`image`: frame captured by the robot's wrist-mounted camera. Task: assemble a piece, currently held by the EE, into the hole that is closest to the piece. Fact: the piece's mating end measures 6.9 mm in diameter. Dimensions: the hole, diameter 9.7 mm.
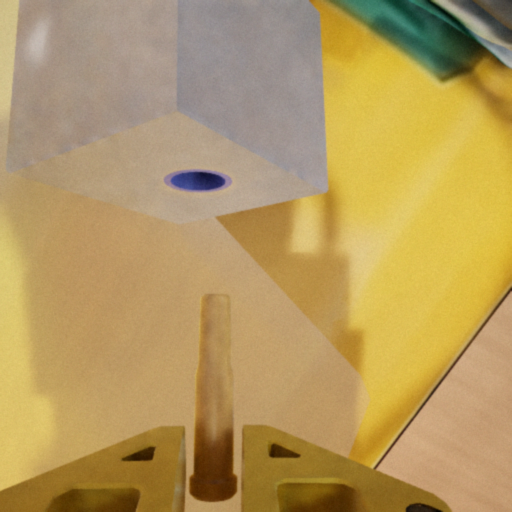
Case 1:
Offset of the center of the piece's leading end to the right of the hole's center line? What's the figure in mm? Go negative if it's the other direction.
+3.2

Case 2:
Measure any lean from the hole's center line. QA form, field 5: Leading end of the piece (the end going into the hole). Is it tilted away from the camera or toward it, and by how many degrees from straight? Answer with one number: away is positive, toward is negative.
-4.8°

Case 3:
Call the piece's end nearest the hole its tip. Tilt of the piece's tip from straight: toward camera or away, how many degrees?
Toward, 4.8°

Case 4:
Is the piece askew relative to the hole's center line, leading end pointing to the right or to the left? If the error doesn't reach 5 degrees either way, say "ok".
ok

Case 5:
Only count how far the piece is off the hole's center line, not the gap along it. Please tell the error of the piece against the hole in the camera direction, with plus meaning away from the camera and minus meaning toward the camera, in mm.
+6.4 mm

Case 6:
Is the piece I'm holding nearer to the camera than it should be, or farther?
It's farther than it should be.
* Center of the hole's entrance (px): (198, 181)
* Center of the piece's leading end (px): (215, 294)
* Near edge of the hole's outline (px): (197, 171)
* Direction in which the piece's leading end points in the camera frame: [0.00, -0.99, 0.12]
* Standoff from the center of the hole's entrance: 19.3 mm
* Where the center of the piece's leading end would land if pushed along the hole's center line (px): (215, 193)
